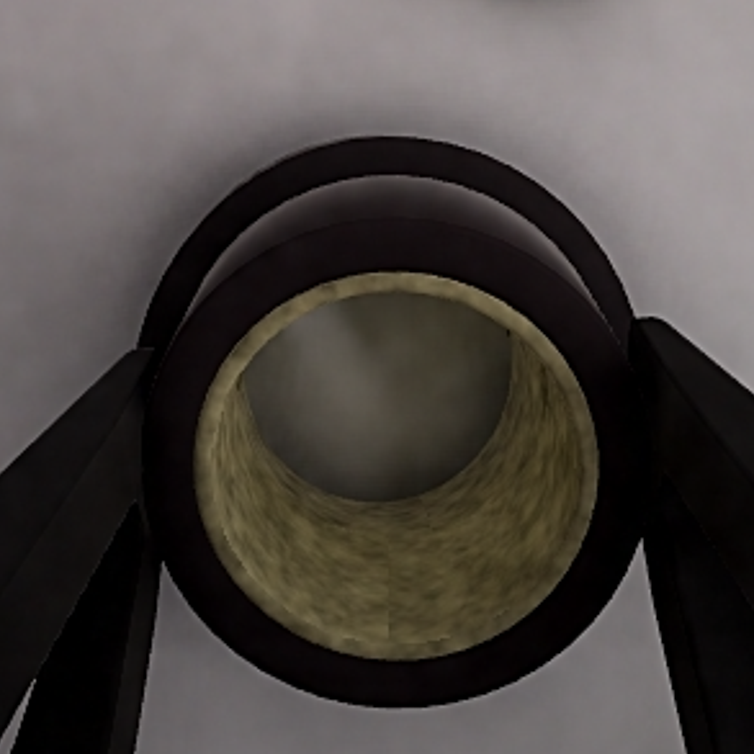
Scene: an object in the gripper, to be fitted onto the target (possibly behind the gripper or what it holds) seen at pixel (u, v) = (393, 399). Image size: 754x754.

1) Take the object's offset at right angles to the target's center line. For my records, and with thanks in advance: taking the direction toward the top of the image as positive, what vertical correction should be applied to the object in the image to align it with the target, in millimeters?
-3.2 mm
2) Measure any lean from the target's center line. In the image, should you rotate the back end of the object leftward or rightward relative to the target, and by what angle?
Rightward, 5°
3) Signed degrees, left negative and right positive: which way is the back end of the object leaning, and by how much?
-5°
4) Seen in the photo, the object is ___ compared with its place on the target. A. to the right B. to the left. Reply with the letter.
B
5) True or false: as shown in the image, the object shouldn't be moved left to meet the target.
True
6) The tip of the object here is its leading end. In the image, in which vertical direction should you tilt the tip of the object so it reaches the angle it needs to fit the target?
Down
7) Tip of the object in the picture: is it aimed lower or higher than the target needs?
higher
